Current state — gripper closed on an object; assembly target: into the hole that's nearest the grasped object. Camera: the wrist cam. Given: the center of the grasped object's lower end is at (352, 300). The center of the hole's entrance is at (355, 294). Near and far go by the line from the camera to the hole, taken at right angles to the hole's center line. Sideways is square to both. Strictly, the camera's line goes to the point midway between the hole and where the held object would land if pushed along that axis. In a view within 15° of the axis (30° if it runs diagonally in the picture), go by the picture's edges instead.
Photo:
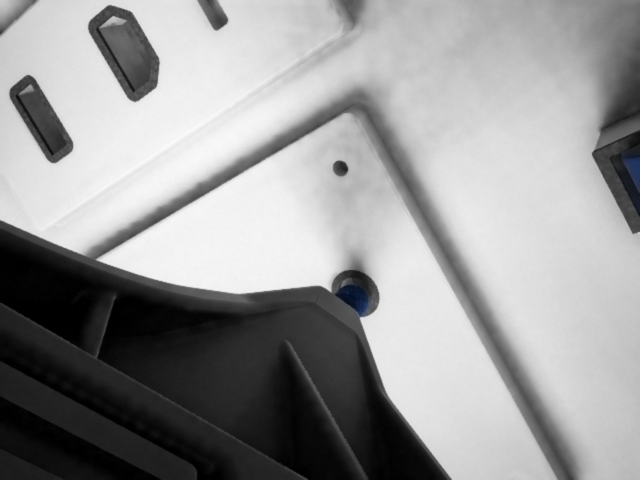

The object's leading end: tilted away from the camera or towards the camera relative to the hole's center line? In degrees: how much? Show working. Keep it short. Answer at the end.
If it were straight, the object would be seen about 33° from end-on
It's seen about 25° from end-on
Its rear end leans 33 - 25 = 8° towards the camera, so its leading end points away from the camera
So: 8° away
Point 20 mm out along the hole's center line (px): (322, 329)
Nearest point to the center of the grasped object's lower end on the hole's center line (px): (350, 299)
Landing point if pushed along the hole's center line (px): (356, 295)
